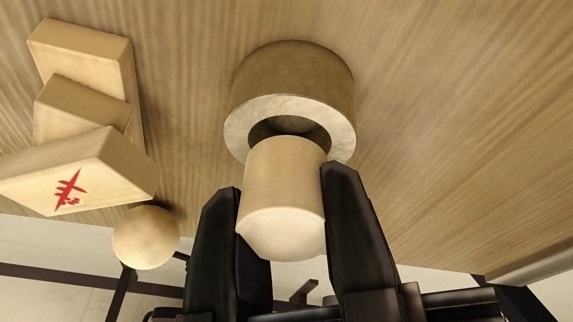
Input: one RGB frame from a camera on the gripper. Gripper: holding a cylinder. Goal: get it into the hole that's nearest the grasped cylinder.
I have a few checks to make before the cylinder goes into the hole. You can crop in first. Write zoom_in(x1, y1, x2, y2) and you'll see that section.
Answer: zoom_in(170, 50, 380, 260)
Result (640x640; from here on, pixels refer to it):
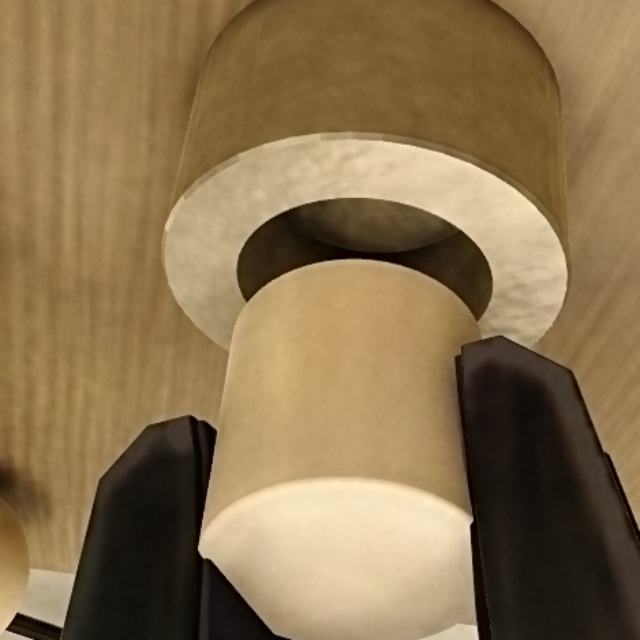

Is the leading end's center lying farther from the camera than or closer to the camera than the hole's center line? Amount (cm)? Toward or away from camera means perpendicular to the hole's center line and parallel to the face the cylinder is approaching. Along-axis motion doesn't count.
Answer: farther, 0.22 cm

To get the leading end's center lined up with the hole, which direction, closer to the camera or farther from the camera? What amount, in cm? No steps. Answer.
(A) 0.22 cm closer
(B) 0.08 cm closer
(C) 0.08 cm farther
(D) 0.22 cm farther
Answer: A

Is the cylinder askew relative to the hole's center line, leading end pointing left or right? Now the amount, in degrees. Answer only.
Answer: left, 2°

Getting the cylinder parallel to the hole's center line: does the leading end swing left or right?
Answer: right

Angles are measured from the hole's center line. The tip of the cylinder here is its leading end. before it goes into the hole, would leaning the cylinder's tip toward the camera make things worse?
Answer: no

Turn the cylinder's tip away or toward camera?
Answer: toward

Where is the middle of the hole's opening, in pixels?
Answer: (364, 285)

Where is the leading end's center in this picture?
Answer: (357, 352)

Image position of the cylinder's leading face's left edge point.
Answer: (232, 344)

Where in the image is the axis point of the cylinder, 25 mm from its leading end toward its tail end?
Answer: (349, 532)

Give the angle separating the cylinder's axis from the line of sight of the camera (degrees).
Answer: 46°

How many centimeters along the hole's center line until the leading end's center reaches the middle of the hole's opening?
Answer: 0.83 cm

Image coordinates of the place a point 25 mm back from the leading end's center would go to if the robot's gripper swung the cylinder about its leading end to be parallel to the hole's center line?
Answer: (340, 552)

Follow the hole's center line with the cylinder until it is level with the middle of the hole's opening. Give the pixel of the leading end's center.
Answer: (362, 296)
